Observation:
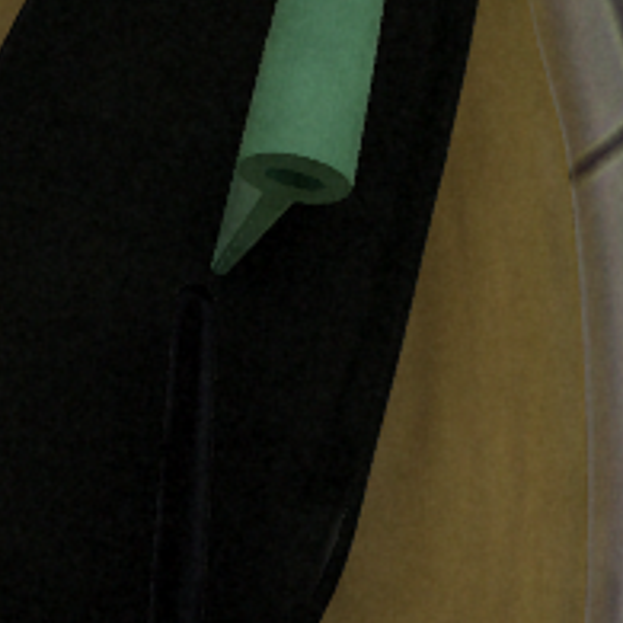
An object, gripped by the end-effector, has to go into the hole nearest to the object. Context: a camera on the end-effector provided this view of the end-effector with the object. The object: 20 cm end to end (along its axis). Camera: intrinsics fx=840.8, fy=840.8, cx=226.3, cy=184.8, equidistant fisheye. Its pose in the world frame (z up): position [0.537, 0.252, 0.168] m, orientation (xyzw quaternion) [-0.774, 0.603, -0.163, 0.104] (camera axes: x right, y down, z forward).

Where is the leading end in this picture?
(196, 283)

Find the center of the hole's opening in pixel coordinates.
(294, 179)

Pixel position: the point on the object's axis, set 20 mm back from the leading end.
(184, 452)

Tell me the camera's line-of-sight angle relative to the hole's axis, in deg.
66.4

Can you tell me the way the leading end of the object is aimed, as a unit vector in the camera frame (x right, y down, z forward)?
[0.07, -0.99, 0.10]

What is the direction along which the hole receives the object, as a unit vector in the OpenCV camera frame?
[0.22, -0.90, 0.38]

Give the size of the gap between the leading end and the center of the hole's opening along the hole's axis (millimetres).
12.9

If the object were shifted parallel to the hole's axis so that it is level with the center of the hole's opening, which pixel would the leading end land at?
(221, 182)

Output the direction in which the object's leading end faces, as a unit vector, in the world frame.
[0.95, 0.18, 0.27]

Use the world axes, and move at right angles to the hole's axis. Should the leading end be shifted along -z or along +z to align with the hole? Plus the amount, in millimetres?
6.5 mm +z

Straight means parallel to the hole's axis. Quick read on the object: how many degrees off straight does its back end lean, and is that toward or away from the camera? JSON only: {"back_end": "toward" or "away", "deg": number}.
{"back_end": "away", "deg": 16.6}

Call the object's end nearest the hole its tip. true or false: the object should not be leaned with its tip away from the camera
false

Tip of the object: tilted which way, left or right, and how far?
8.9° to the left

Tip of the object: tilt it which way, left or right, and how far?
8.9° to the right

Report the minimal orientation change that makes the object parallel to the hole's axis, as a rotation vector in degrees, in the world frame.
[0, 16, -10]

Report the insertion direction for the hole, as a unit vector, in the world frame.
[1.00, 0.00, 0.00]

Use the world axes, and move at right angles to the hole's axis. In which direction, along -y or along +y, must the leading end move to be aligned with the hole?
-y

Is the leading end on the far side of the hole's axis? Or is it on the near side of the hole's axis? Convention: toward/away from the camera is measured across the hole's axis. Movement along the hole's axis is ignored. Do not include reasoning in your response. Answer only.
Far side

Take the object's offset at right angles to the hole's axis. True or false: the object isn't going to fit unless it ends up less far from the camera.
True

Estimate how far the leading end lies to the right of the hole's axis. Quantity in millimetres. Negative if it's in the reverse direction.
-8.3

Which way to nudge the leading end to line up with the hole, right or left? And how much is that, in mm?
8.3 mm right

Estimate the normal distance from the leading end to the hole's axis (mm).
10.1
